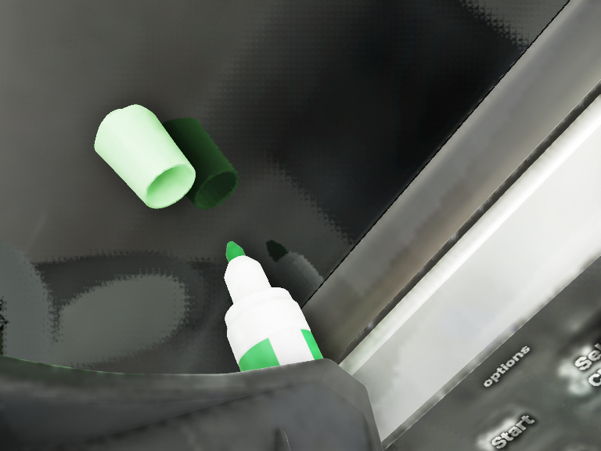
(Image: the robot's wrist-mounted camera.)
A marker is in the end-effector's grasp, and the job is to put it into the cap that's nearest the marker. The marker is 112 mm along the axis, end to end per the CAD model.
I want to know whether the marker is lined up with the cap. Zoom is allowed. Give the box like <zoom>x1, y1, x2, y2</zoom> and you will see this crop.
<zoom>80, 110, 330, 360</zoom>
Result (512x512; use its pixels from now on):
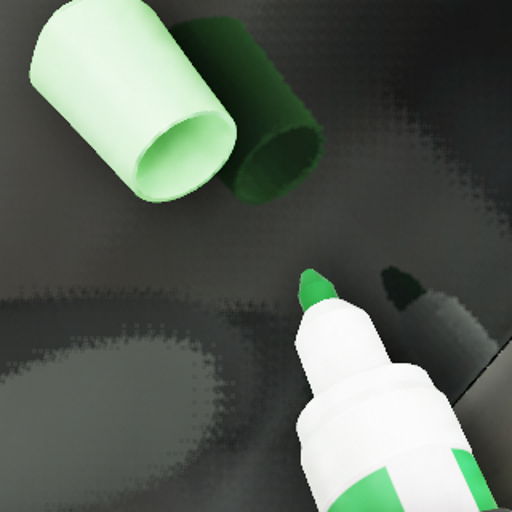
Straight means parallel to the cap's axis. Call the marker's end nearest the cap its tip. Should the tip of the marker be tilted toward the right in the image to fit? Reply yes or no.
no
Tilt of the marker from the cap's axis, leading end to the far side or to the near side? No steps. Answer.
far side
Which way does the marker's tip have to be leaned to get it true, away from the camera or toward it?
Toward
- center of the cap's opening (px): (185, 157)
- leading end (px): (307, 272)
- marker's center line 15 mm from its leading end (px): (350, 374)
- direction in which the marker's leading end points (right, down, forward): [-0.40, -0.75, 0.52]
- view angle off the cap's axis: 56°
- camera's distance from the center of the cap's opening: 14.8 cm
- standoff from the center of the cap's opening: 24 mm
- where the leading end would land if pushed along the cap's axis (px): (200, 144)
